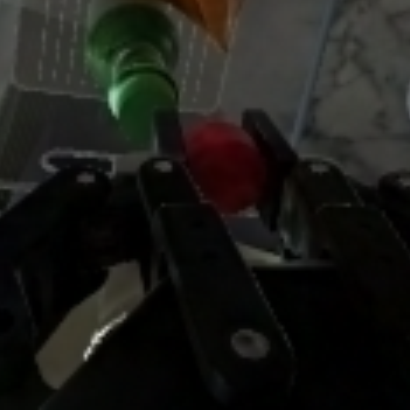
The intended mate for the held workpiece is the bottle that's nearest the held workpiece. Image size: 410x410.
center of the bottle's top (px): [149, 118]
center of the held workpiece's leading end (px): [214, 158]
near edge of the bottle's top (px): [139, 90]
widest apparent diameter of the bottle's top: 62 px
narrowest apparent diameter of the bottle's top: 57 px
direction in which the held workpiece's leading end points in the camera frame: [-0.06, -0.33, 0.94]

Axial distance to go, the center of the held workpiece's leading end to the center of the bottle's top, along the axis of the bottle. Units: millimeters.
Can't tell exactly at this size: about 17 to 36 mm. A closer look would help.
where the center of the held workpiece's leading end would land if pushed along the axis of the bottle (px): [198, 122]
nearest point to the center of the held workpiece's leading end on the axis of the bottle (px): [157, 154]

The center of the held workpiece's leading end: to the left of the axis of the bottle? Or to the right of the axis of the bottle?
right

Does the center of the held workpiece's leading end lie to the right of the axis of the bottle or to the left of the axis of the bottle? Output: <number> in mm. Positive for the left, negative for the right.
-15

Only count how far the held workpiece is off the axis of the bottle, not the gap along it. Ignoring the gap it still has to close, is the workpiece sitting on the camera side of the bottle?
No

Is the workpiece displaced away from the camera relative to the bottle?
Yes
